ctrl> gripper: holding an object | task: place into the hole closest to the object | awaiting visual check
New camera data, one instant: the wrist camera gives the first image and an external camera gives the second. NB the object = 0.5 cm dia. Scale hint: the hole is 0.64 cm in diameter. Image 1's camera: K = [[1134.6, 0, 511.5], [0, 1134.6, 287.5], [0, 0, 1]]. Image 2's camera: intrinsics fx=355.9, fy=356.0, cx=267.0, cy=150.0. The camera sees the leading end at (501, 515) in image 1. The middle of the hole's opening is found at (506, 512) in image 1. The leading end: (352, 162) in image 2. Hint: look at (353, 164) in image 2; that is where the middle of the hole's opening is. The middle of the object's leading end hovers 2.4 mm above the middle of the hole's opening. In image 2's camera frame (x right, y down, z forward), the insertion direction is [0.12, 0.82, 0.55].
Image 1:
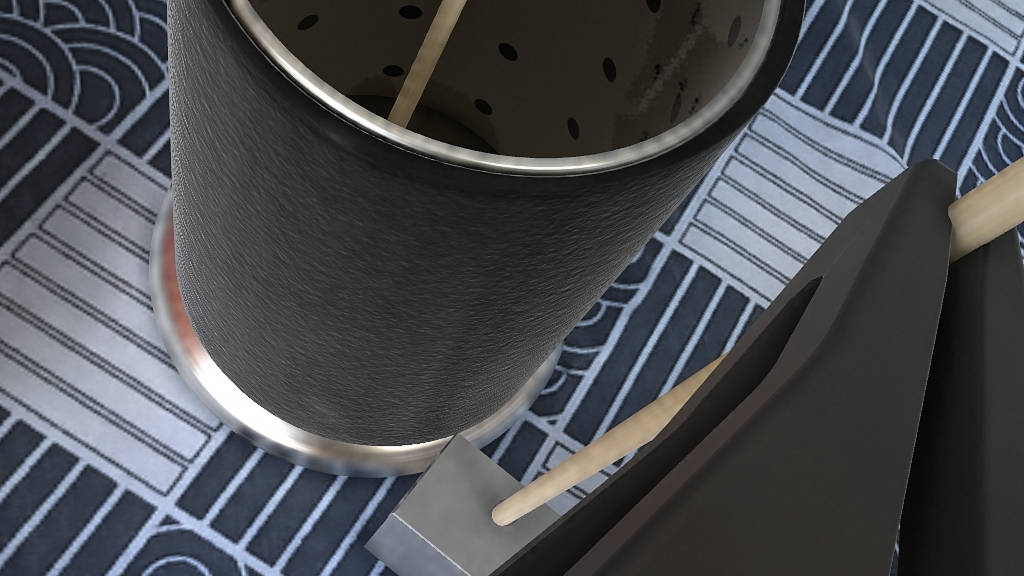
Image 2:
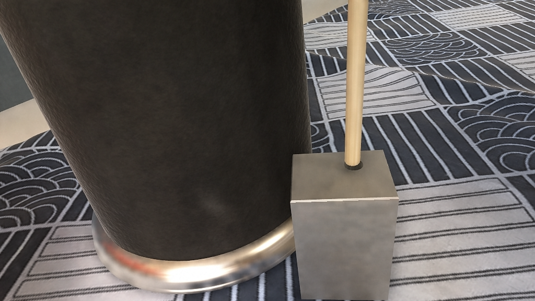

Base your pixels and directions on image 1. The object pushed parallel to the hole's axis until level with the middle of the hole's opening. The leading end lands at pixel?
(499, 517)
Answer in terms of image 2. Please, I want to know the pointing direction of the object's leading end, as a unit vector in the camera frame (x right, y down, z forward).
[0.11, 0.81, 0.58]
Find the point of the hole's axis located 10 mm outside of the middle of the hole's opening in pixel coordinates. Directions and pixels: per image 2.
(353, 139)
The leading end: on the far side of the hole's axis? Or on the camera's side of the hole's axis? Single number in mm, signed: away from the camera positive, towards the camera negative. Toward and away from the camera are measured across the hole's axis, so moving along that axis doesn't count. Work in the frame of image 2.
-2.0
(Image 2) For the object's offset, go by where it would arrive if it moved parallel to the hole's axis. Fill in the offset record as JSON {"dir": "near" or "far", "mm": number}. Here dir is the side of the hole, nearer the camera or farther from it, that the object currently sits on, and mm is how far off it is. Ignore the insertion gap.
{"dir": "near", "mm": 2.0}
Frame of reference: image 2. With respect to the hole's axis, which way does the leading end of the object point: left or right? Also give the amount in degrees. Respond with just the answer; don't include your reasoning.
Left, 1°
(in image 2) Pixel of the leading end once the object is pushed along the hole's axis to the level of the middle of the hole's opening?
(352, 168)
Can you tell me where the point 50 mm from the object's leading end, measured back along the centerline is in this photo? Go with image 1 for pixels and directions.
(562, 477)
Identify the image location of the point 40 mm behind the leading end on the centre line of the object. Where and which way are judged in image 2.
(356, 41)
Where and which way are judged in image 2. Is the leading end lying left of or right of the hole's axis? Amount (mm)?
Left, 0.4 mm
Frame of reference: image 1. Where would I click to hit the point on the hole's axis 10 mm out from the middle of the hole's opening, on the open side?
(516, 504)
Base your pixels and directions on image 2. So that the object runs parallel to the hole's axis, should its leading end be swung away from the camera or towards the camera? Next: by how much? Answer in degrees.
Towards, 2°
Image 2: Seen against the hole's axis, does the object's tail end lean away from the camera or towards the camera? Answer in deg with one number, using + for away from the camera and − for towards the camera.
-2
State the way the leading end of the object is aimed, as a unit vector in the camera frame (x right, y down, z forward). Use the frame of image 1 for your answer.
[-0.24, 0.33, 0.91]
